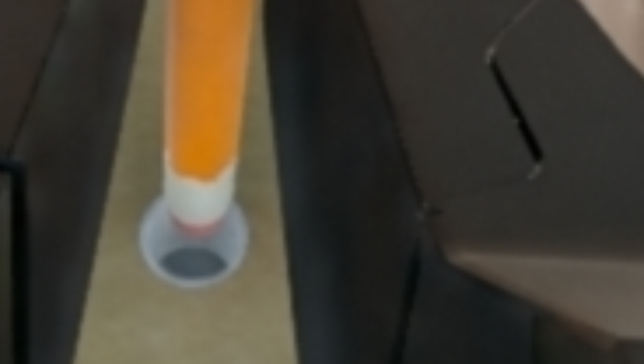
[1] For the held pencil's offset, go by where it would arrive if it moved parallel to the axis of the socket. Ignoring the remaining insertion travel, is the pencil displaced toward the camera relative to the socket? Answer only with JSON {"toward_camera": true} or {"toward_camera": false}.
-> {"toward_camera": false}
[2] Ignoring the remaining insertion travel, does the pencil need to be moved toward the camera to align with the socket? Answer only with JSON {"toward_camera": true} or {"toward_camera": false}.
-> {"toward_camera": true}
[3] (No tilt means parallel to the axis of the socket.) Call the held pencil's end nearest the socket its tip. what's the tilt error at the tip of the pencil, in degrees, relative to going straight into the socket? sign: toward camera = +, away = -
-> -4°
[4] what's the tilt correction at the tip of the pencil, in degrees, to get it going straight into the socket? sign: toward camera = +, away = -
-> +4°
